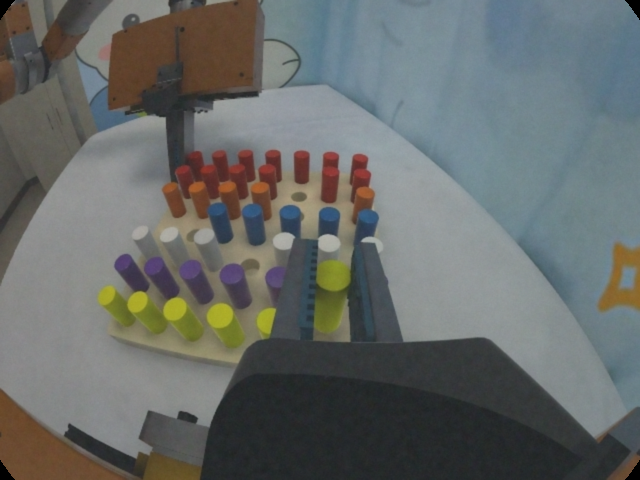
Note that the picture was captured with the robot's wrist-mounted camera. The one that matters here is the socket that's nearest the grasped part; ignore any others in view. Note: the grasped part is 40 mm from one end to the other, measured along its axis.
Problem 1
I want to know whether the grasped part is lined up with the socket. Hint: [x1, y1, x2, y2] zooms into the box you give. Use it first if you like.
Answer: [240, 260, 380, 400]
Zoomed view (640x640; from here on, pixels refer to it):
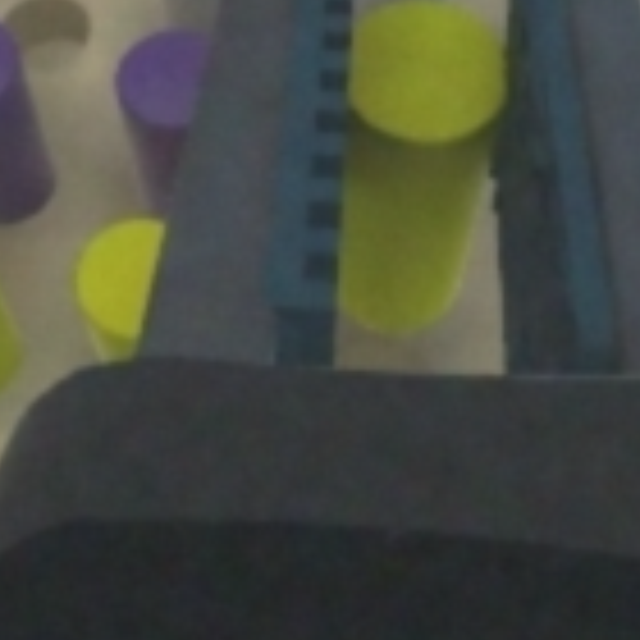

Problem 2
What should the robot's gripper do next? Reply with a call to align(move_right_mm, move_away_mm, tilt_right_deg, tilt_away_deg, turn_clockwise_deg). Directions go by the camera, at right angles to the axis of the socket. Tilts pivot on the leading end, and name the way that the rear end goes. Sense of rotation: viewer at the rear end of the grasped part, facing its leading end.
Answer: align(0.0, -4.1, 0, 0, 0)

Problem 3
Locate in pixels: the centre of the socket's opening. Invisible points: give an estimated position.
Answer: (378, 387)

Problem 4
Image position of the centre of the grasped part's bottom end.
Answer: (394, 274)

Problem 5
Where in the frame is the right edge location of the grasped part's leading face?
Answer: (459, 282)

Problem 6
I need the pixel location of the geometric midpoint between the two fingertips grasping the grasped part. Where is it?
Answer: (422, 31)

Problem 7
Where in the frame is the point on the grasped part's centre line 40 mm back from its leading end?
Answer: (424, 68)

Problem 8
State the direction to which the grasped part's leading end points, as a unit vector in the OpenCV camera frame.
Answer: [-0.04, 0.67, 0.74]

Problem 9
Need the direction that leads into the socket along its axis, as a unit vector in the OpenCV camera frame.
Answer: [-0.04, 0.68, 0.74]

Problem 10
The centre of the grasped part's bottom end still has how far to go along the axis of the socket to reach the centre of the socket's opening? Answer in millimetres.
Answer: 25 mm

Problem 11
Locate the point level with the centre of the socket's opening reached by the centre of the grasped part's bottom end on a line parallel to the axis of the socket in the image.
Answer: (382, 357)
